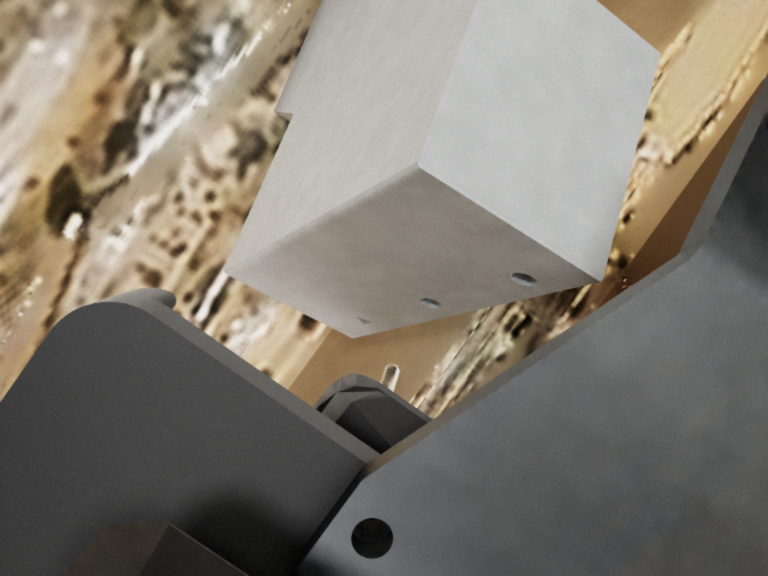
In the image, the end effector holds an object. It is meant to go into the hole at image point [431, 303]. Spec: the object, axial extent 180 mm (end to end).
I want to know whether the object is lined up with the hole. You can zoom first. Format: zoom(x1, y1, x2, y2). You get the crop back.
zoom(370, 280, 490, 400)
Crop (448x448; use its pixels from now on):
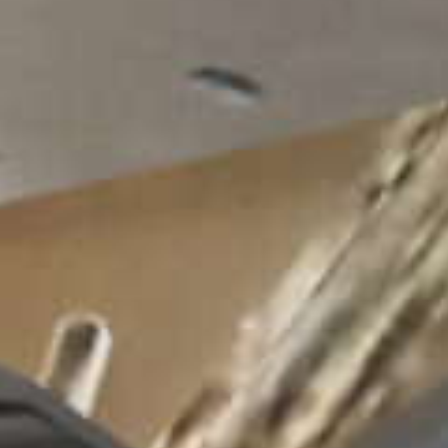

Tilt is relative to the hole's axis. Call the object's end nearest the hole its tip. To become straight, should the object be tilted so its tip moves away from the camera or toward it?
It should be tilted so its tip moves toward the camera.

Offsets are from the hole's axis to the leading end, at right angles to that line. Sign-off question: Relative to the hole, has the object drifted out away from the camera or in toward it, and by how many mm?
Out away from the camera, 17.1 mm

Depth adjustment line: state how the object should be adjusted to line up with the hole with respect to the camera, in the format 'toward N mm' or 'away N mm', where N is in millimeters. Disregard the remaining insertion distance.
toward 17.1 mm

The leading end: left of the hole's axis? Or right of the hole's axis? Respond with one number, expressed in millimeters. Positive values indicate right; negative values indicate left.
-3.6

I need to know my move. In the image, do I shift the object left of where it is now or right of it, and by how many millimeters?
Right of it, 3.6 mm
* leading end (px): (88, 318)
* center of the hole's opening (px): (230, 88)
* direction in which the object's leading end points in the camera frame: [0.29, -0.85, 0.44]
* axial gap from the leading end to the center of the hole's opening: 11.5 mm
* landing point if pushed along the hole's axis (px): (145, 155)
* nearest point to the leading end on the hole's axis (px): (170, 265)
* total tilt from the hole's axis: 6 degrees
